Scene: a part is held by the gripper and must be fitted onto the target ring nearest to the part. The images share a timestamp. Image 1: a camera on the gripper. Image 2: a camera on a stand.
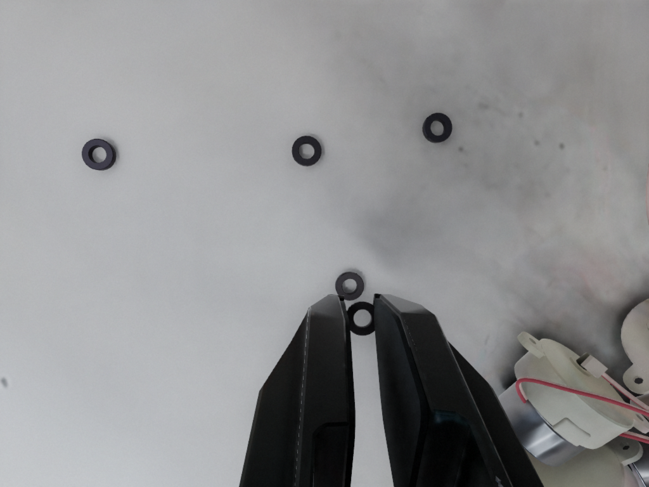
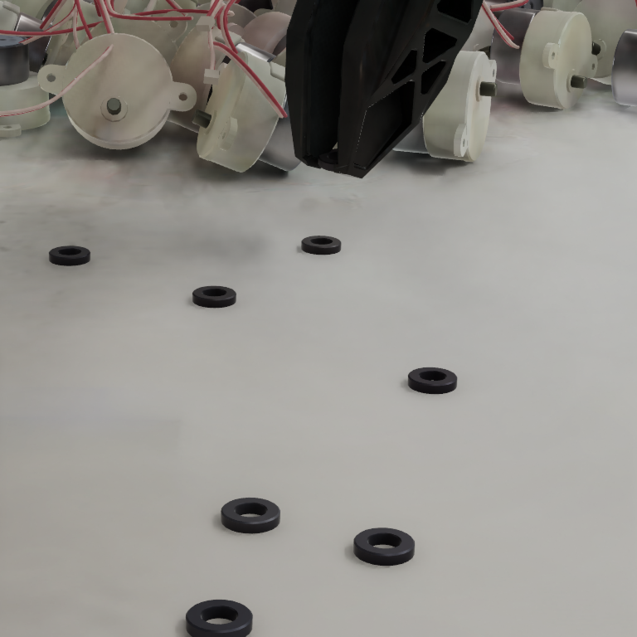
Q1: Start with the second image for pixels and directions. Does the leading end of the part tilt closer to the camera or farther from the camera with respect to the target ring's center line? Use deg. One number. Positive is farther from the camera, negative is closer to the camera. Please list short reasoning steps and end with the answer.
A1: If it were straight, the part would be seen about 75° from end-on
It's seen about 67° from end-on
Its back end leans 75 - 67 = 8° closer to the camera, so its leading end points farther from the camera
=> 8

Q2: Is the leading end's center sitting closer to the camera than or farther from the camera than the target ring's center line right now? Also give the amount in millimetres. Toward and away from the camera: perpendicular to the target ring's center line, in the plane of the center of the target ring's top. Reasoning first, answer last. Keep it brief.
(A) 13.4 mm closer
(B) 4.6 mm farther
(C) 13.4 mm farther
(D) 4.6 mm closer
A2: The second image: leading end at x=338, y=164, target ring at x=321, y=241
The first image: leading end at x=361, y=317, target ring at x=350, y=286
Let g be the gap along the axis, d the offset away from the second image's camera, and s the offset to the right in the second image
s ≈ 3.5 mm
In the second image it looks 18.1 mm out along the axis: 0.96 g + 0.29 d = 18.1
In the first image it looks 9.0 mm out along the axis: 0.23 g + 0.96 d + 0.17 s = 9.0
Solving: g = 17.5 mm, d = 4.6 mm
=> B

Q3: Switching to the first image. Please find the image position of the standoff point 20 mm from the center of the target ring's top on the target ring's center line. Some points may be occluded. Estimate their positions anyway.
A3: x=360, y=299

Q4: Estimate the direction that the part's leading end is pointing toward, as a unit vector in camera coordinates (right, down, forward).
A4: [0.01, 0.05, 1.00]

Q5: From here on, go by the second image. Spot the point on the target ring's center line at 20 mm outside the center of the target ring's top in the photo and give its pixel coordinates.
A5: x=323, y=158

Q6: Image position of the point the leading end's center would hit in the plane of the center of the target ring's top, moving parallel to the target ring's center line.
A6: x=336, y=235

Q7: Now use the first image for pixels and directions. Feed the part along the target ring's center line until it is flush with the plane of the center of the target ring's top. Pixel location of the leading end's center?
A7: x=352, y=303

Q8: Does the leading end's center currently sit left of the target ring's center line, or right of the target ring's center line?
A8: Right

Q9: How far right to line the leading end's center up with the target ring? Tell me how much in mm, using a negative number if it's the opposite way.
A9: -1.0
